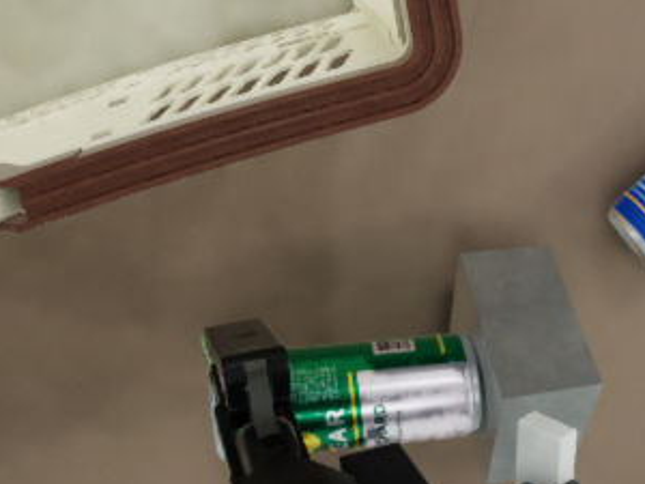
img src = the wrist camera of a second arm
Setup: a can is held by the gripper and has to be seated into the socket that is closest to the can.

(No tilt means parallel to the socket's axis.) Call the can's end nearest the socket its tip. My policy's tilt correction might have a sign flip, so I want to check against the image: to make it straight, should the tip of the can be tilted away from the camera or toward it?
The tip should be tilted away from the camera.
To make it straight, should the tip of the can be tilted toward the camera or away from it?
The tip should be tilted 2° away from the camera.
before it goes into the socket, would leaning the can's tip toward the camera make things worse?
yes
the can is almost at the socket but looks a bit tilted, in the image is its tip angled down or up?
its tip is angled down.
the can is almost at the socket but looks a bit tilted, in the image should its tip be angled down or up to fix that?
its tip should be angled up.
